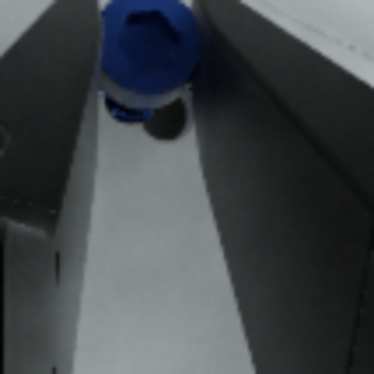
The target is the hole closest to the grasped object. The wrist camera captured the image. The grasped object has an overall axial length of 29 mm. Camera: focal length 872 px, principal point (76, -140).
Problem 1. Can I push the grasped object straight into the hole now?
No. Tilt the grasped object's tail end 3 deg left and 9 deg down in the image, pivoting on its leading end. Shift the grasped object 5.8 mm right and 1.6 mm down in the image. Then push it straight in.
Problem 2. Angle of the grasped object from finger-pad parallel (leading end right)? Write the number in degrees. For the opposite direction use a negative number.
+1
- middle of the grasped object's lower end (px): (130, 95)
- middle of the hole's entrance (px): (166, 110)
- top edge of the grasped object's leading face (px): (129, 66)
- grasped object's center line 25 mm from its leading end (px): (145, 47)
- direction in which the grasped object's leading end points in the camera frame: [-0.02, 0.47, 0.88]
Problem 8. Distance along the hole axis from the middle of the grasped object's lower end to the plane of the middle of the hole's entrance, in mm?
Hard to tell when looking along the axis: about 0 to 15 mm. A side view would help.
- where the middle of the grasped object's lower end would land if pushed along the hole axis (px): (128, 99)
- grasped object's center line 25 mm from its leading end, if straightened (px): (136, 79)
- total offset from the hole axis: 6.1 mm
